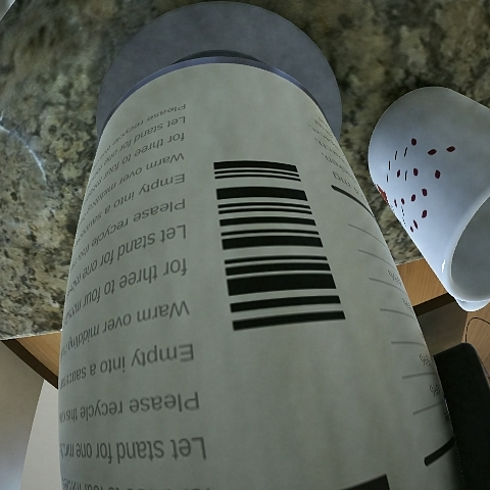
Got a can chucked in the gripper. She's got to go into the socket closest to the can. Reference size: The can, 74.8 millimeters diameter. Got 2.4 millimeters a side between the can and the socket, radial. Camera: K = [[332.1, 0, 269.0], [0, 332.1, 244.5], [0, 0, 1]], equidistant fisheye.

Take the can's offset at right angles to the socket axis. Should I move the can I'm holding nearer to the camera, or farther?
I should move it farther.
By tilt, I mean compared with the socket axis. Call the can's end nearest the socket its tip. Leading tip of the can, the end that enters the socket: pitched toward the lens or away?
Toward the lens
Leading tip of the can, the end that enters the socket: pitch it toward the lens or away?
Away
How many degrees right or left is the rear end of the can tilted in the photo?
7° right.
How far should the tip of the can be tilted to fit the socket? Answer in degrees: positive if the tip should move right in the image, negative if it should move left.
+7°
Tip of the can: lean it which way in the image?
Right
